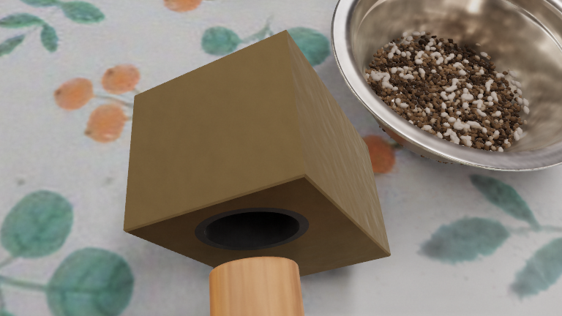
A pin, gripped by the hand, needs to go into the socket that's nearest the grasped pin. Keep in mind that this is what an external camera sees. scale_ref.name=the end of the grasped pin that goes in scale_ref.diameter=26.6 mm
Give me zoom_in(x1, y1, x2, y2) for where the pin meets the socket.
zoom_in(160, 116, 360, 316)
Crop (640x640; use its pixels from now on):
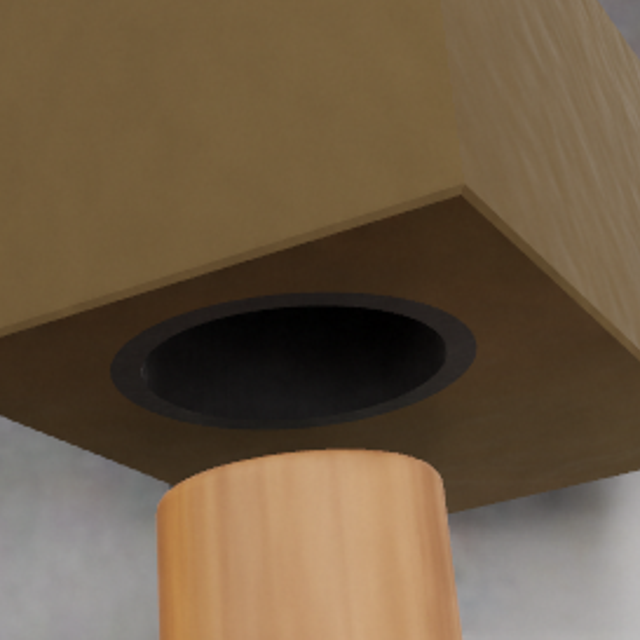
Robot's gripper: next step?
Swing the pin's back end 2 degrees toward the viewer, pivoting on its leading end. Then push it straight in.
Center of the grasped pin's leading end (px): (300, 488)
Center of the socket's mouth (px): (295, 367)
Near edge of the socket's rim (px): (292, 305)
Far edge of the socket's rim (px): (299, 419)
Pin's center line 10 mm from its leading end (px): (309, 600)
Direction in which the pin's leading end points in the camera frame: [-0.11, -0.88, 0.46]
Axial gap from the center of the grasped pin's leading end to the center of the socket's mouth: 11.7 mm
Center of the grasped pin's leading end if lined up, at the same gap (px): (303, 487)
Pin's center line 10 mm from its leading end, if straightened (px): (306, 599)
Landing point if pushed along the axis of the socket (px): (292, 368)
